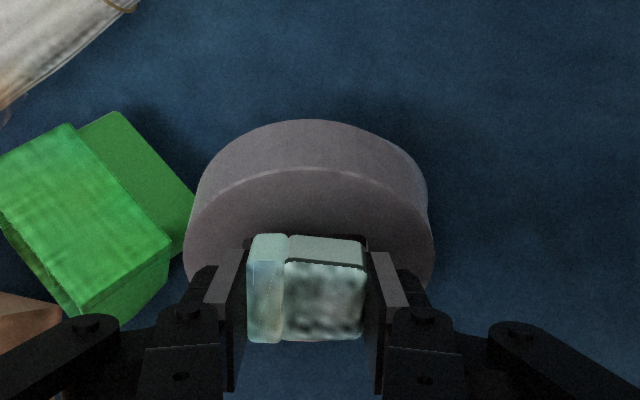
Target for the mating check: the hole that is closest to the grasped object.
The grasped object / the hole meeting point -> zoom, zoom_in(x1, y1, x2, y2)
zoom_in(220, 150, 450, 380)
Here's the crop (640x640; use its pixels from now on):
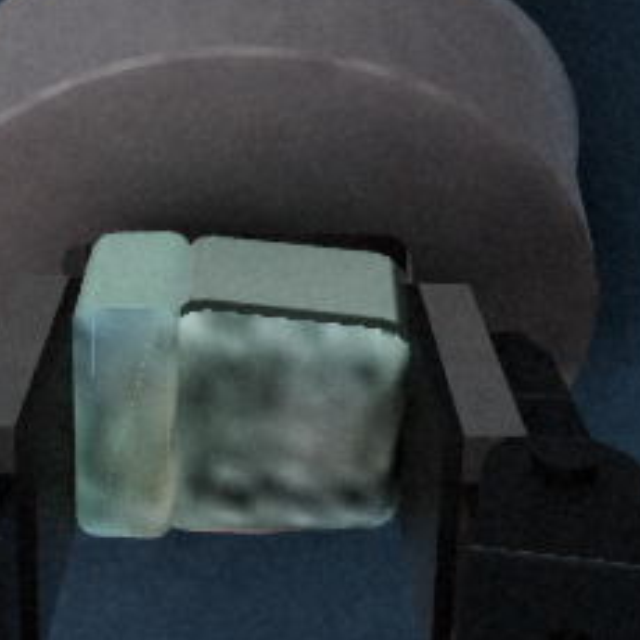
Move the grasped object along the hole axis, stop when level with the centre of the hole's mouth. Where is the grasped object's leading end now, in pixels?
[245, 292]
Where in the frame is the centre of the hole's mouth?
[247, 328]
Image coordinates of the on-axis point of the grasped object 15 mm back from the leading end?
[243, 406]
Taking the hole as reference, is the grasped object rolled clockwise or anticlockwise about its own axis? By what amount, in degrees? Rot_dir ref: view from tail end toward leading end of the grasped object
clockwise, 8°
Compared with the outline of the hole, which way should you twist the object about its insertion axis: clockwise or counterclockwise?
Twist it counterclockwise.
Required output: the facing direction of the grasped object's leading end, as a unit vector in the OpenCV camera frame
[-0.01, -0.32, 0.95]
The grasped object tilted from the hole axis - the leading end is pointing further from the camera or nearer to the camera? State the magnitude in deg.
further, 21°
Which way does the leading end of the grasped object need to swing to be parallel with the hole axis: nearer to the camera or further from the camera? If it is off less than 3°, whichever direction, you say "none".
nearer
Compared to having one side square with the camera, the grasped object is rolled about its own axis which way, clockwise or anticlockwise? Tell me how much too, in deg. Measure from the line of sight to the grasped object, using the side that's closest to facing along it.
clockwise, 1°
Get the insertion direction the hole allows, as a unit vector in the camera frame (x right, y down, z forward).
[0.00, -0.65, 0.76]
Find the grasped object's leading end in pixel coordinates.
[245, 338]
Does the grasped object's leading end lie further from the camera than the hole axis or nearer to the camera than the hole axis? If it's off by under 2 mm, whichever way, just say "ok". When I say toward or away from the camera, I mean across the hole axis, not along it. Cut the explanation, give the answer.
nearer
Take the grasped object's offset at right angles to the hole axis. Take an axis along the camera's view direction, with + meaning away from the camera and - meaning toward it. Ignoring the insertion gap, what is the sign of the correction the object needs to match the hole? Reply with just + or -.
+
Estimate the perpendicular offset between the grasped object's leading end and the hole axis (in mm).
6 mm
